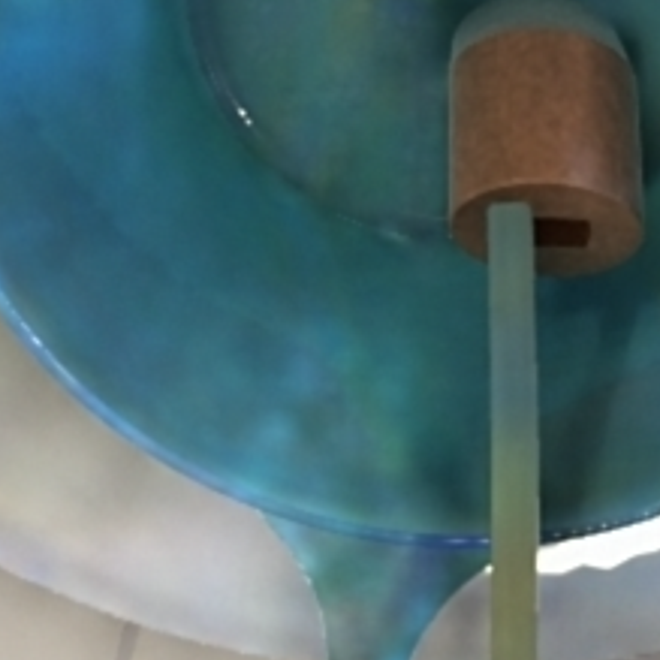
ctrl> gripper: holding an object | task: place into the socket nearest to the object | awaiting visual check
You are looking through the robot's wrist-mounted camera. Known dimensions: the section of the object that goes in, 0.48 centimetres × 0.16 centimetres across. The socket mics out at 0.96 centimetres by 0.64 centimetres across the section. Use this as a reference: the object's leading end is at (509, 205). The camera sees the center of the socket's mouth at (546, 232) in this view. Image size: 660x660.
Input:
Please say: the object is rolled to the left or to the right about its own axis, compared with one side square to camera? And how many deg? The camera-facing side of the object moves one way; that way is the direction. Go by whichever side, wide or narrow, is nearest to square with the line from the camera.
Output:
Unclear from this view: somewhere between 30.0 degrees left and 1.0 degrees right. I'd look again from closer, or from another side.

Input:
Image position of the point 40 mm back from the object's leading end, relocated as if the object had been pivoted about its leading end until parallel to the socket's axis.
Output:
(506, 550)

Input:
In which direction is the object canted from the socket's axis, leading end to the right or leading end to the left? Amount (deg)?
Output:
Left, 0.9 degrees

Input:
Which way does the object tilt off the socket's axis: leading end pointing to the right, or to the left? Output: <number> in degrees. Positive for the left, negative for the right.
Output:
0.9

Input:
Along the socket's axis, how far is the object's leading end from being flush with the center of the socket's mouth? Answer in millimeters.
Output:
0.7 mm

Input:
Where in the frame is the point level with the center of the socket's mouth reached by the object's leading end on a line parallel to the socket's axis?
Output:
(509, 200)

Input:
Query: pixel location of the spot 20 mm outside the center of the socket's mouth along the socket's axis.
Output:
(547, 391)

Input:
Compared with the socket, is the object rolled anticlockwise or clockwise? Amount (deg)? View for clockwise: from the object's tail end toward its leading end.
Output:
Can't tell exactly from this view: somewhere between 17.0 degrees clockwise and 13.0 degrees anticlockwise. A closer look or another angle would help.

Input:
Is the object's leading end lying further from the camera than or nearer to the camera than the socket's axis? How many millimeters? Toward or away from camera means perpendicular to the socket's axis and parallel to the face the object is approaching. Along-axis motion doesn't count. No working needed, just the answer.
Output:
Nearer, 6.6 mm

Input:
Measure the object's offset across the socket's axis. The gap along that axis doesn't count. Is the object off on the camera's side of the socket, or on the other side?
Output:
the camera's side

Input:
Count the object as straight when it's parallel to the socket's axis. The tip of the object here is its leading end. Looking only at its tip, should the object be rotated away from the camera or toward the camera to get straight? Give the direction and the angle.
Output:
Away from the camera, 7.3°
